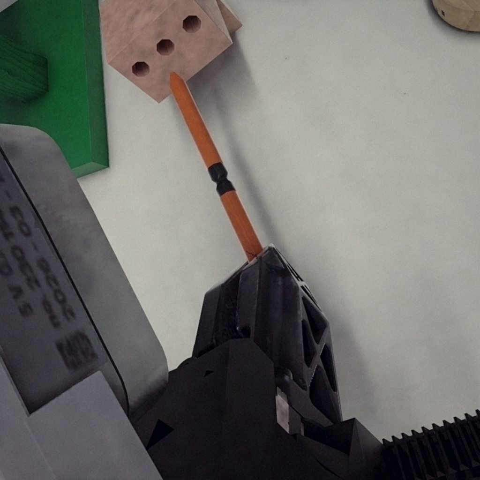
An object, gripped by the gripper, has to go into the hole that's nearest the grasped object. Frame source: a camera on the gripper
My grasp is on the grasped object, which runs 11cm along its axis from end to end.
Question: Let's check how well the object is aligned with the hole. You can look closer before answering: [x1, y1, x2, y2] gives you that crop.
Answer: [120, 0, 240, 120]
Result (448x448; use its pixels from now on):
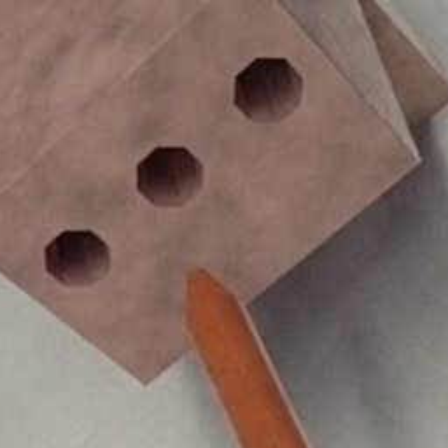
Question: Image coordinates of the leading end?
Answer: (196, 276)
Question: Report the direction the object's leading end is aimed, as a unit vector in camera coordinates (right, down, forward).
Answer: [-0.39, -0.87, 0.31]
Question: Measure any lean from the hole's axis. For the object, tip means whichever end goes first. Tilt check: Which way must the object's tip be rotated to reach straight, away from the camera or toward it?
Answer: The tip must be rotated 11° away from the camera.
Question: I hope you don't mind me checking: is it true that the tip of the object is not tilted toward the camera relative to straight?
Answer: No
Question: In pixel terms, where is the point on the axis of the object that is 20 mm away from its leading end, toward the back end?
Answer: (259, 413)
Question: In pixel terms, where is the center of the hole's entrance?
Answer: (170, 177)
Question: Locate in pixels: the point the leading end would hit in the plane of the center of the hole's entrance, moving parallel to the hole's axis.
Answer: (169, 175)
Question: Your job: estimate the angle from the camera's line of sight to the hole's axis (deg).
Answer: 35 deg
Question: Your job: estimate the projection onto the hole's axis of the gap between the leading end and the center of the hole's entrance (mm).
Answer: 18.8 mm
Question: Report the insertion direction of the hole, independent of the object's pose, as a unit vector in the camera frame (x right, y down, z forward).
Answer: [-0.25, -0.83, 0.50]
